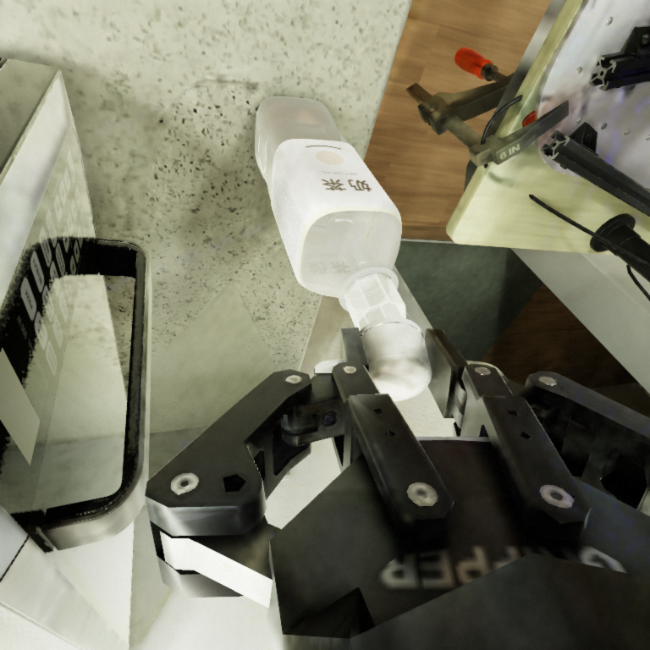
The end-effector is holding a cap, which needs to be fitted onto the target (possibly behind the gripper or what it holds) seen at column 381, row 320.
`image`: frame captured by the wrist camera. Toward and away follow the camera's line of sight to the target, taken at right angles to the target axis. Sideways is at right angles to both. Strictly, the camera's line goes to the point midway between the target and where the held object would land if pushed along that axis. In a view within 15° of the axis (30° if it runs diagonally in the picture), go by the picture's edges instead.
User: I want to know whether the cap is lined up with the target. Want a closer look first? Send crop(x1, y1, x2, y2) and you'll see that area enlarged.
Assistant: crop(330, 280, 460, 410)
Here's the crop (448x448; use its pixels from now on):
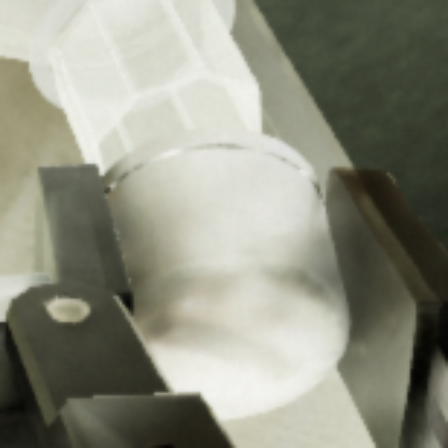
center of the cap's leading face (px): [202, 211]
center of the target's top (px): [177, 139]
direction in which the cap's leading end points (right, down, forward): [0.00, -0.72, 0.70]
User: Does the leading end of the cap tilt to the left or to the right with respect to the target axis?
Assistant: right
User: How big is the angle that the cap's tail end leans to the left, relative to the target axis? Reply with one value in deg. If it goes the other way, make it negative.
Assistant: 12.8
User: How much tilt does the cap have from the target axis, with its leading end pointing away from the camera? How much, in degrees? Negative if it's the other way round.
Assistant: 9.2
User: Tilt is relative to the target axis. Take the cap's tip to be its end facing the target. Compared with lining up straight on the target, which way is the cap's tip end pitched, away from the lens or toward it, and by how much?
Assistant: Away from the lens, 9.2°
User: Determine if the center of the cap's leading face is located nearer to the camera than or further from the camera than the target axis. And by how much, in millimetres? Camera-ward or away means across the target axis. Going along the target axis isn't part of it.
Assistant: nearer, 2.4 mm
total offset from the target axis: 2.7 mm
